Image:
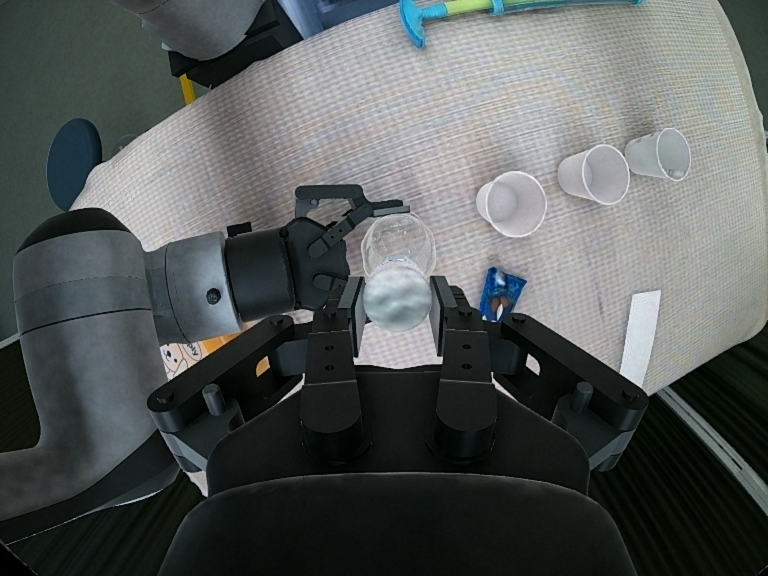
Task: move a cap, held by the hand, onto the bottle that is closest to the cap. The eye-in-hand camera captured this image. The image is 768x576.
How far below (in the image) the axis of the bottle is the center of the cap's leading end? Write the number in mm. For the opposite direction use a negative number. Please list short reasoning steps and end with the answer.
Leading end at (397, 291), bottle at (398, 279)
Gap along the axis ≈ 33.2 mm
Pushed straight on, it lands at (398, 275)
Its miss has a component of 4.5 px toward the top of the picture
Scale that way ≈ 1.65 px/mm
Offset = 4.5 / 1.65 = 2.7 mm
Answer: -2.7
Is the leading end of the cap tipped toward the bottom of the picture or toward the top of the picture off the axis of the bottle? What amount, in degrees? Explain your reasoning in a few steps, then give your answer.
Leading end at (397, 291)
10 mm back along its center line: (397, 296)
If it were straight, that would be at (397, 297)
The difference has a component of 0.4 px toward the top of the picture
At about 2.05 px/mm, that's 0.4 / 2.05 = 0.2 mm
Its tail end leans asin(0.2 / 10) = 1° that way, so its leading end points toward the bottom of the picture
Answer: Down, 1 degree
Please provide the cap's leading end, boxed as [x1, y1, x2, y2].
[365, 259, 428, 320]
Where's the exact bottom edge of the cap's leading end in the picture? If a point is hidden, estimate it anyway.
(396, 320)
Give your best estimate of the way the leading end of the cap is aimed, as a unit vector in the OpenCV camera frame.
[0.04, -0.25, 0.97]
